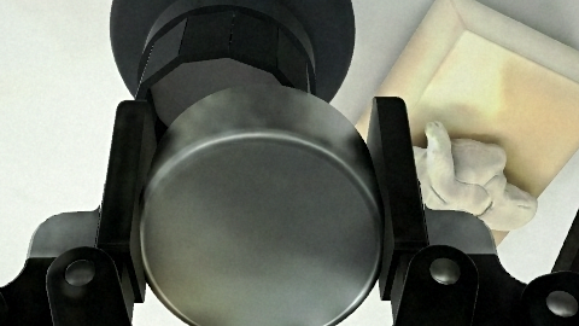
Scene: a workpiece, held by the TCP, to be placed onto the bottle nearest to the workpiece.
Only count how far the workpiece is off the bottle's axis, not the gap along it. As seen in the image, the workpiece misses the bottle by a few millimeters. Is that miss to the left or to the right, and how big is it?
To the right, 10.3 mm
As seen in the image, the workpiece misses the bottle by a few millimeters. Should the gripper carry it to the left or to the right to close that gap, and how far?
To the left, 10.3 mm
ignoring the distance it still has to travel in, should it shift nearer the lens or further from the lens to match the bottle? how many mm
nearer the lens, 4.1 mm
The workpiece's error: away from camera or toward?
Away from the camera.
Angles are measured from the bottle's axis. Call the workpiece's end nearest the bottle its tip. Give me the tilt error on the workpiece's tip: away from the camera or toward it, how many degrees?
Away from the camera, 8.0°
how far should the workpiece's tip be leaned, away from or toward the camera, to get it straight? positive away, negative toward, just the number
-8.0°
